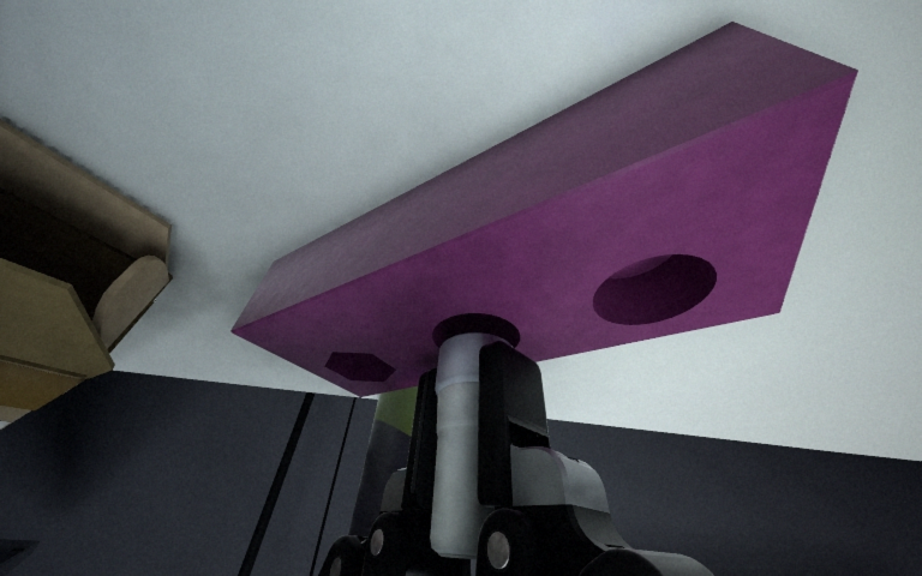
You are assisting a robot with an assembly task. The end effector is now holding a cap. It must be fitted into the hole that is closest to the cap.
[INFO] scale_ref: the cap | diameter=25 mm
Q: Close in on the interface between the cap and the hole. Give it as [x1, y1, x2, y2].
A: [210, 176, 610, 576]
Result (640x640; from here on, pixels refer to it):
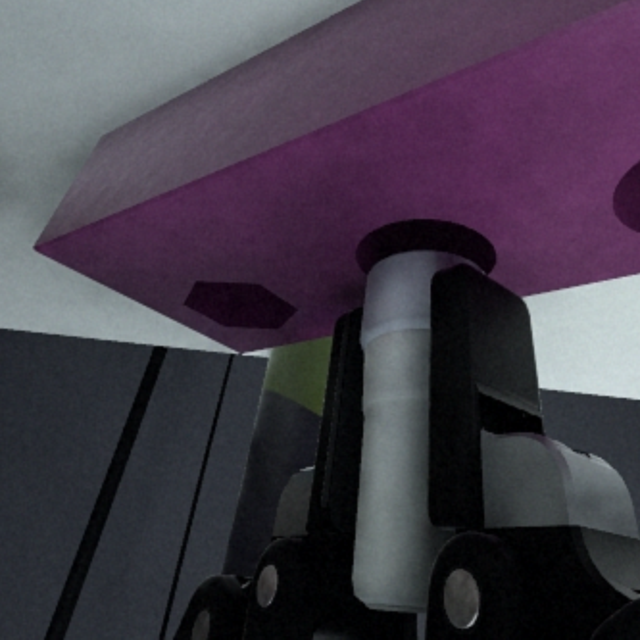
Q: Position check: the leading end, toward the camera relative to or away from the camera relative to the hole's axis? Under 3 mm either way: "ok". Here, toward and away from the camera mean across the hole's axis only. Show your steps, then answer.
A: Leading end at (427, 282), hole at (425, 260)
Gap along the axis ≈ 2.5 mm
Pushed straight in, it lands at (427, 271)
Its miss has a component of 11.3 px away from the camera
Scale that way ≈ 2.48 px/mm
Offset = 11.3 / 2.48 = 4.6 mm
Final answer: Away
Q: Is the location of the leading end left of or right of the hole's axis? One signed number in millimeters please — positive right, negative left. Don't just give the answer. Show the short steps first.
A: Leading end at (427, 282), hole at (425, 260)
Gap along the axis ≈ 2.5 mm
Pushed straight in, it lands at (427, 271)
Its miss has a component of 2.3 px right
Scale that way ≈ 4.82 px/mm
Offset = 2.3 / 4.82 = 0.5 mm
Final answer: 0.5
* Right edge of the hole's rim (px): (496, 261)
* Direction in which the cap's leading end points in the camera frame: [0.06, -0.76, 0.65]
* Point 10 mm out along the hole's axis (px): (424, 305)
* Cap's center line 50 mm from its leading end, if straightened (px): (423, 596)
